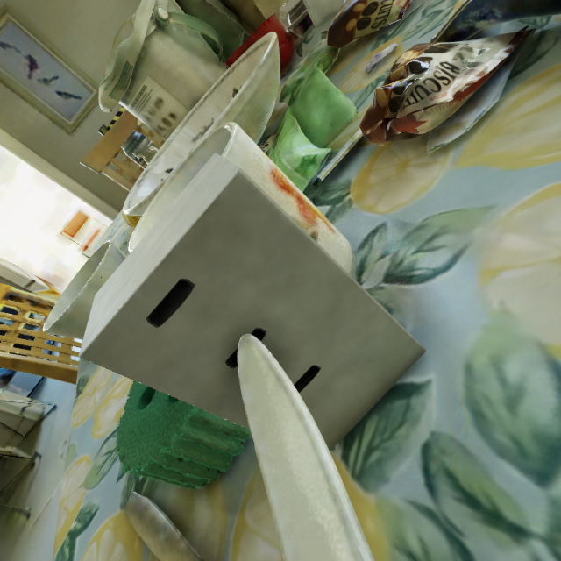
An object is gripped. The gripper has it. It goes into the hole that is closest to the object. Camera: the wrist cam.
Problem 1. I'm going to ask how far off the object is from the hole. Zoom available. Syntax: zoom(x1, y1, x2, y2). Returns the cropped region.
zoom(160, 260, 400, 500)
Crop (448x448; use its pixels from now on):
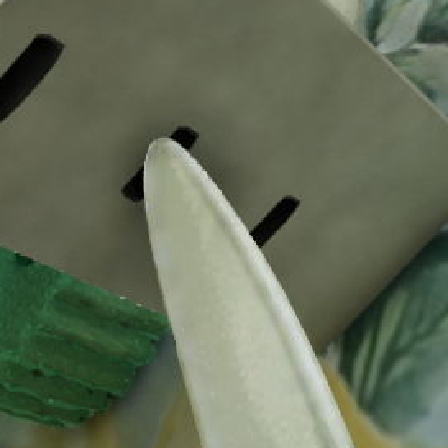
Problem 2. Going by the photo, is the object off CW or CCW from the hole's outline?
It's off 6° CW.
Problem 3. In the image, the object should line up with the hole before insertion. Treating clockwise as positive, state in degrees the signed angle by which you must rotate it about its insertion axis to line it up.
-6°
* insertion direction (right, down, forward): [-0.33, -0.42, 0.84]
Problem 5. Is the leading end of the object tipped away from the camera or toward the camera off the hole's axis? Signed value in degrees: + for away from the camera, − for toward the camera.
-1
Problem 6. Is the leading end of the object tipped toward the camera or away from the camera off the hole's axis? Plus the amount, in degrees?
toward, 1°
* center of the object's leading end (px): (156, 142)
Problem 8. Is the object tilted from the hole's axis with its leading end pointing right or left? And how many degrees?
right, 1°
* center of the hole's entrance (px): (160, 164)
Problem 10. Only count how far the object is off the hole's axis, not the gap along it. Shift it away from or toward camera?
Away
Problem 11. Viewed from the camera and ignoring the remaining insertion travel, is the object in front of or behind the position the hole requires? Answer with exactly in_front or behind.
in_front
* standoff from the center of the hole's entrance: 2.5 mm
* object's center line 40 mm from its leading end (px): (241, 360)
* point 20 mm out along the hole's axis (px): (195, 247)
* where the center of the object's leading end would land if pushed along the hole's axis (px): (152, 133)
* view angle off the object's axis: 39°
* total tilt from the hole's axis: 2°
